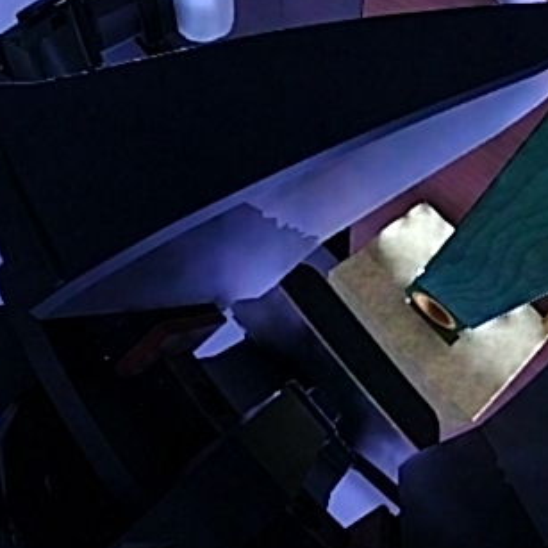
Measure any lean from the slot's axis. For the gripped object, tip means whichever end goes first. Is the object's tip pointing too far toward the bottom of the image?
No
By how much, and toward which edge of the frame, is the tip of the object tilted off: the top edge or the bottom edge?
10° toward the top edge
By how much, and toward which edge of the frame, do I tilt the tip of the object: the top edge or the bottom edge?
10° toward the bottom edge
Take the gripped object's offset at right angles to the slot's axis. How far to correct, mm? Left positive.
-3.1 mm
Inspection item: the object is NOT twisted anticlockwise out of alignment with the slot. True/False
False
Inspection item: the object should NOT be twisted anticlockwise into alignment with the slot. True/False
True
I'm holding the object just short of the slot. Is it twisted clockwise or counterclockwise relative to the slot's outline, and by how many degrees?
Counterclockwise, 8 degrees.
